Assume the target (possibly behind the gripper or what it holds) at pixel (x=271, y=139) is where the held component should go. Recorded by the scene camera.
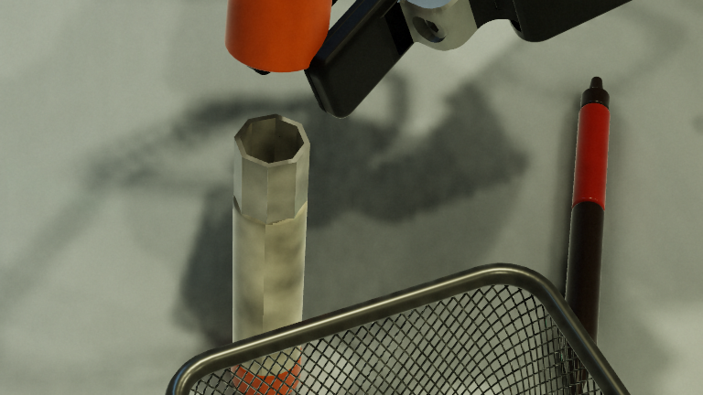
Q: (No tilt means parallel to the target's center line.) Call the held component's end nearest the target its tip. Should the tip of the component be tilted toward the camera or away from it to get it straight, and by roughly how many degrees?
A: Away from the camera, 12°

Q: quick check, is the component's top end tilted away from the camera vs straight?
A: yes

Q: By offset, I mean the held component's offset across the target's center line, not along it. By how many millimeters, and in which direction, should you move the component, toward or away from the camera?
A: 5 mm away from the camera

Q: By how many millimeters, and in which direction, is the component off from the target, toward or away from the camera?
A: 5 mm toward the camera

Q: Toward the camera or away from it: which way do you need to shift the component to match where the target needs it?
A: Away

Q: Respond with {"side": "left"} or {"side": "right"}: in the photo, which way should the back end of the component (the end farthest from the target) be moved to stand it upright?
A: {"side": "left"}
